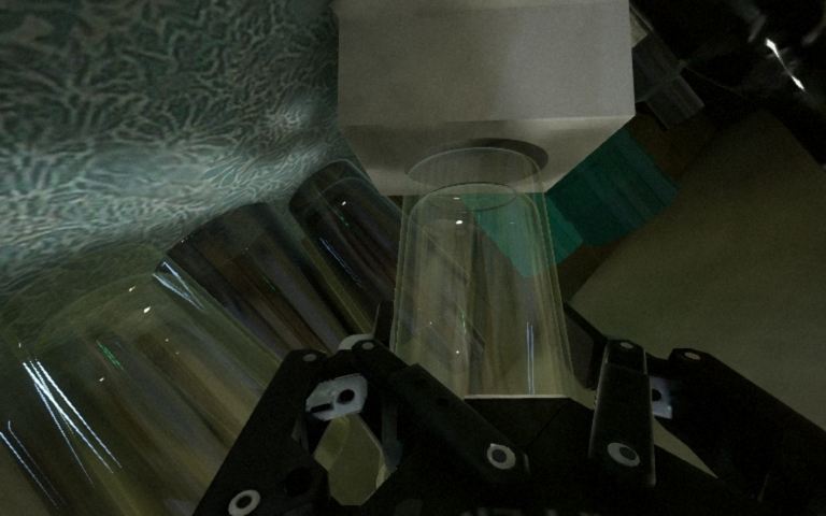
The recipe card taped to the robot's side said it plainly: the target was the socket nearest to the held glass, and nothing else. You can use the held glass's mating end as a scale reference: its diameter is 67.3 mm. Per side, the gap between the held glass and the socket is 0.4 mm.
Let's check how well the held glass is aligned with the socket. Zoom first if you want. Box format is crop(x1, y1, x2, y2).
crop(250, 60, 630, 440)
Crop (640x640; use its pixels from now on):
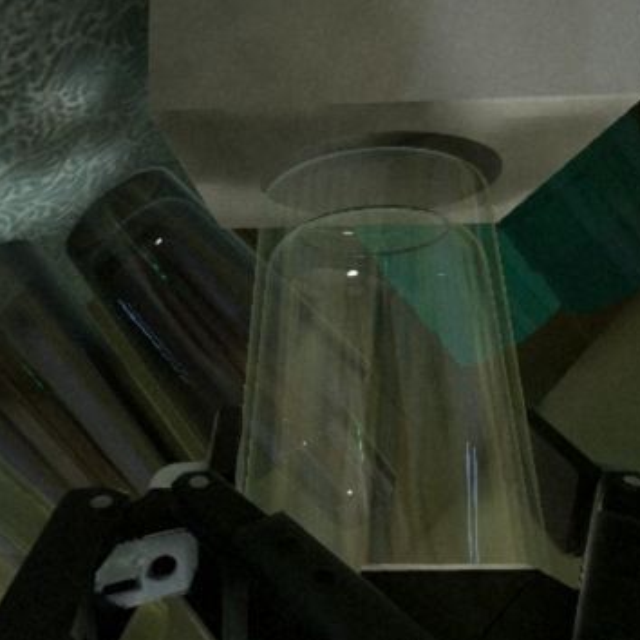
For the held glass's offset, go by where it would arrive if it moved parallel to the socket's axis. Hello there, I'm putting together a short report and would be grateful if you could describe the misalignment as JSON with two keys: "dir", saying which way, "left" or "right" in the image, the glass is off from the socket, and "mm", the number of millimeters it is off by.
{"dir": "left", "mm": 2}
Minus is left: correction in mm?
2 mm
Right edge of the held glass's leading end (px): (480, 184)
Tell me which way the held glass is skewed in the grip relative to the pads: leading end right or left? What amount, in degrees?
1 deg left
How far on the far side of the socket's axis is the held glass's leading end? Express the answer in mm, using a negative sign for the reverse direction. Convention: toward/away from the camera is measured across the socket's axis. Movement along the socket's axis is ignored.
+1
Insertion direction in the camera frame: [0.00, -1.00, 0.08]
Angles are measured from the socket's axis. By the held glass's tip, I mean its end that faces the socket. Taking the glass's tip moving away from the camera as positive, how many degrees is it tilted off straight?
4°
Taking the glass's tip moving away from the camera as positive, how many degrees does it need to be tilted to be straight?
-4°
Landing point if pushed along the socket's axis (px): (370, 184)
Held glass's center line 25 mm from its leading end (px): (373, 276)
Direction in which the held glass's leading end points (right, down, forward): [-0.01, -0.99, 0.15]
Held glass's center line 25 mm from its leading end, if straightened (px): (372, 278)
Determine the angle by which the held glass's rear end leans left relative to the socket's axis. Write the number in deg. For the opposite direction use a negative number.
-1
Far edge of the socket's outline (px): (376, 216)
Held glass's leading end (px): (370, 192)
